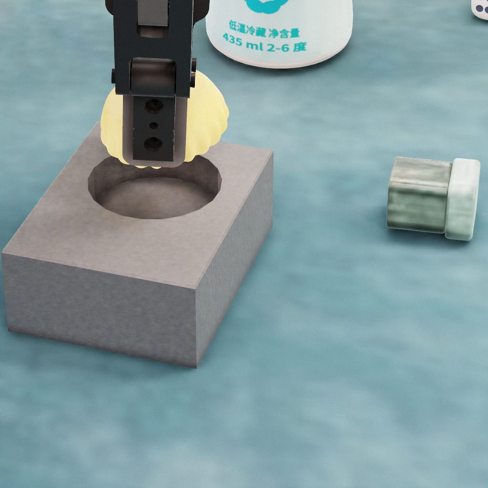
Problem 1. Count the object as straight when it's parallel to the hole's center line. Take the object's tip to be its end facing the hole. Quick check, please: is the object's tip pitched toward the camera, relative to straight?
No
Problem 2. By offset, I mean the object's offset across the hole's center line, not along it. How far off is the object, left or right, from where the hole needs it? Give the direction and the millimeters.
5 mm right
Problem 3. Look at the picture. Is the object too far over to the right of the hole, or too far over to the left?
right
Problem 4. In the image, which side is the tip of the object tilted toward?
Right
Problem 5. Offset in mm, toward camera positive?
-8 mm
